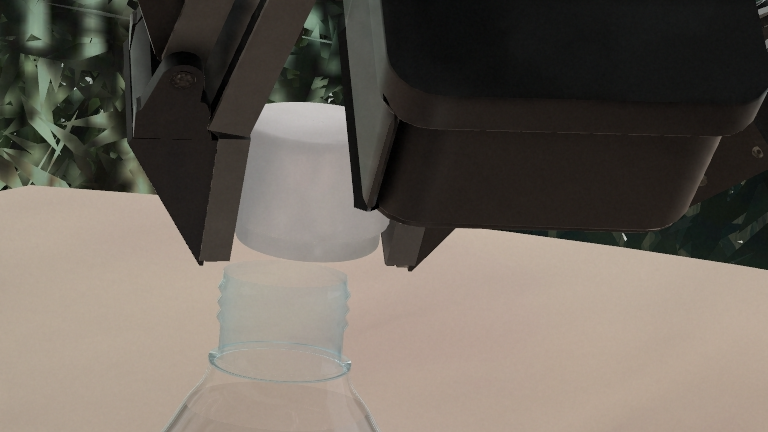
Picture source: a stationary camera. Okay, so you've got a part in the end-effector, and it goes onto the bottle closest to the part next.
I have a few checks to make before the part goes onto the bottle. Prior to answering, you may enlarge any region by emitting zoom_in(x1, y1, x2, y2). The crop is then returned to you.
zoom_in(140, 50, 440, 350)
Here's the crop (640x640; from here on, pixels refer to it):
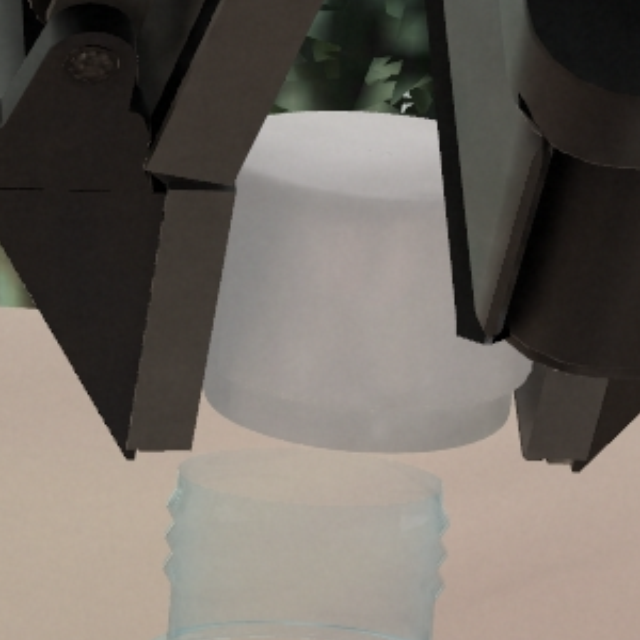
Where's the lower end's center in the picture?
(356, 402)
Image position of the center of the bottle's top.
(309, 498)
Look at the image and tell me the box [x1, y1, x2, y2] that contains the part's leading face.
[202, 353, 508, 454]
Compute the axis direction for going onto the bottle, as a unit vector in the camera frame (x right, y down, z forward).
[-0.07, 0.98, 0.18]
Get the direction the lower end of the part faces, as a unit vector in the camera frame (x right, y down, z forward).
[-0.09, 0.95, 0.31]
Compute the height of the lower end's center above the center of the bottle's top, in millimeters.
9.4
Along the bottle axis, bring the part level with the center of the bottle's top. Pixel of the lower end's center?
(350, 500)
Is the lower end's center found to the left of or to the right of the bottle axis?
right
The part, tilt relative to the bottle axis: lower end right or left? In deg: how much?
1° left
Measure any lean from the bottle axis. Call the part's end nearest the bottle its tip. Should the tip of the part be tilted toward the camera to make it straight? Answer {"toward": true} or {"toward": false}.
{"toward": true}
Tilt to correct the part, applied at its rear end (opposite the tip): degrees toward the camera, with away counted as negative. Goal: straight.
-8°
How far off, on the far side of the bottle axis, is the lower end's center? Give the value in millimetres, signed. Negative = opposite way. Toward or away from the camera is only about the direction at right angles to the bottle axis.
0.4
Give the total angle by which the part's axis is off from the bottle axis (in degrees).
8
